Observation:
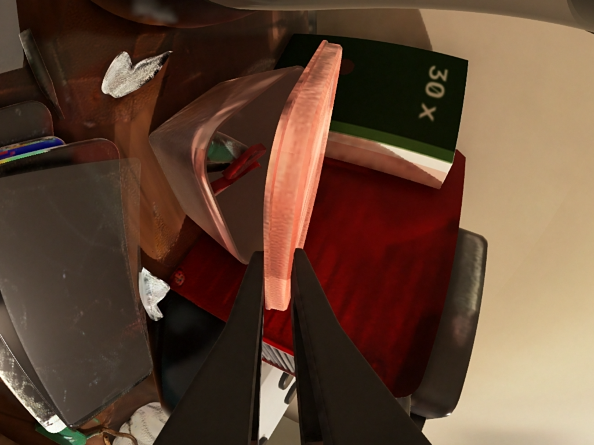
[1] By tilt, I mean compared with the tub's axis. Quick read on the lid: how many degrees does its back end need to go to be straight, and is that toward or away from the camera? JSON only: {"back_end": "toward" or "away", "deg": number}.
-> {"back_end": "toward", "deg": 17.2}
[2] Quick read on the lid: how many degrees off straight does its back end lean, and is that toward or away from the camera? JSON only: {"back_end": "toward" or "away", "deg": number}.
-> {"back_end": "away", "deg": 17.2}
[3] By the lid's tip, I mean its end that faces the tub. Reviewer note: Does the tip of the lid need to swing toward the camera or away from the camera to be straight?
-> The tip needs to swing 17.2° away from the camera.
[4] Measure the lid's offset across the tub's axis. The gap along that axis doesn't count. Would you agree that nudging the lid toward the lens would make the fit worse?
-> Yes
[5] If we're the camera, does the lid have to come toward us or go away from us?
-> away from us
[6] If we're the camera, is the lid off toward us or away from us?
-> toward us
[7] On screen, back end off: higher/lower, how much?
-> Higher, 3.7°
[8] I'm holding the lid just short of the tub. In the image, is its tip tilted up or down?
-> Down
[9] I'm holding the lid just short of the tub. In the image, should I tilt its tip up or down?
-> Up
